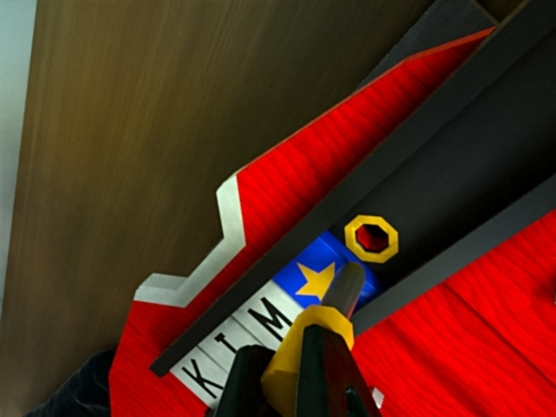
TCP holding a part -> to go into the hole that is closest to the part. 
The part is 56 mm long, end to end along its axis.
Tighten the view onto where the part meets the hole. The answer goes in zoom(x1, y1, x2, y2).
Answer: zoom(270, 180, 430, 340)
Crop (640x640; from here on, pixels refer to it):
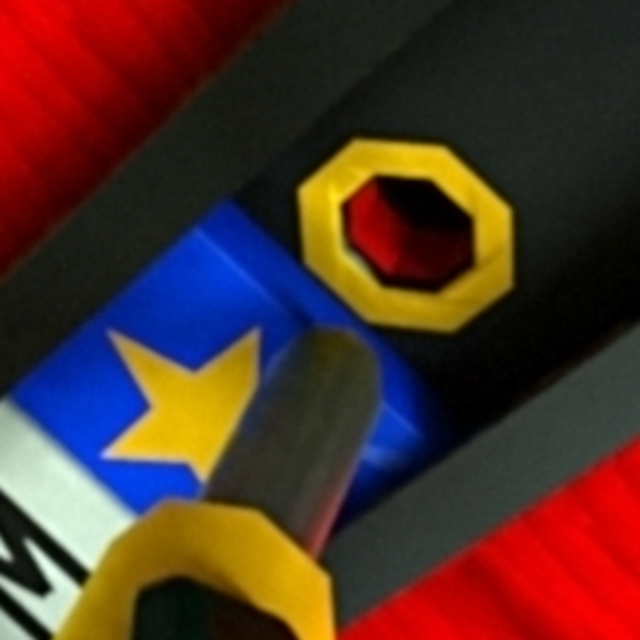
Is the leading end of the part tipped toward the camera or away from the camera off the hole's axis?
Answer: Away
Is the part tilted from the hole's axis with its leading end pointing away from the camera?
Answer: Yes
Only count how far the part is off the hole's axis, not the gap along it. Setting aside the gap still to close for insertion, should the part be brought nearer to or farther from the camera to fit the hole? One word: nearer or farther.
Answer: nearer
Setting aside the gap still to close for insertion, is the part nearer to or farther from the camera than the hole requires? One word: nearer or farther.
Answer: farther
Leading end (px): (337, 362)
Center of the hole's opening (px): (404, 237)
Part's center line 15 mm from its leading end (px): (284, 469)
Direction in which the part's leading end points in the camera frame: [0.39, -0.44, 0.81]
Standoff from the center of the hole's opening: 1.10 cm
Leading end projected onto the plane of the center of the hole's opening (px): (373, 291)
